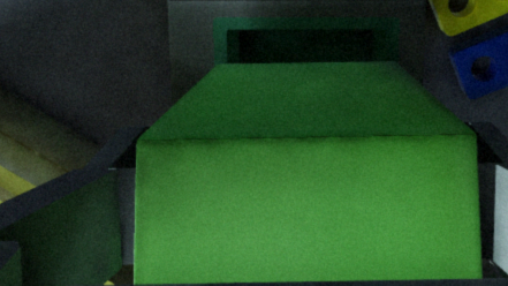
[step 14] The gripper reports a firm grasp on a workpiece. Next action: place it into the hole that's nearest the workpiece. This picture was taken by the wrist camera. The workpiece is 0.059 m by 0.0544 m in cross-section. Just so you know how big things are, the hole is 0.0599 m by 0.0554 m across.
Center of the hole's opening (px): (306, 99)
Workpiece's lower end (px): (307, 147)
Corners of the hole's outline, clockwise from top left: (226, 29), (386, 29), (382, 165), (229, 166)
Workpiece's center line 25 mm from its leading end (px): (308, 188)
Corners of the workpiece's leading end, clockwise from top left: (216, 63), (396, 60), (400, 234), (215, 238)
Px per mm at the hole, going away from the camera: 2.5
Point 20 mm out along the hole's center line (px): (307, 129)
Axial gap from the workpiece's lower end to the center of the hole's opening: 24.4 mm
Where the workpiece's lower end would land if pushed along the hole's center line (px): (306, 108)
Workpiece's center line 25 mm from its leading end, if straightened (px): (308, 207)
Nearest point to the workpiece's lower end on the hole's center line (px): (307, 136)
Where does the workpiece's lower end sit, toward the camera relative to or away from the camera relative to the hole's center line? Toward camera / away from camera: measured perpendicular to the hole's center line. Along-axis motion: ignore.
Away
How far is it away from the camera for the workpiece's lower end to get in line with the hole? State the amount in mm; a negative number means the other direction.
-3.8
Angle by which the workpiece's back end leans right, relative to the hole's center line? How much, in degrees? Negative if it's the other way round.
-0.2
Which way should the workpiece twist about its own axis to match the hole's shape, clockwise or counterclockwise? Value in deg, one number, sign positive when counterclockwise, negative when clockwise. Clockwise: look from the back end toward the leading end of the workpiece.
-0.7
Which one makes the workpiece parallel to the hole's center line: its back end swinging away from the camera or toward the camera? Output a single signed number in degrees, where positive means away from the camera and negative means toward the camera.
11.4
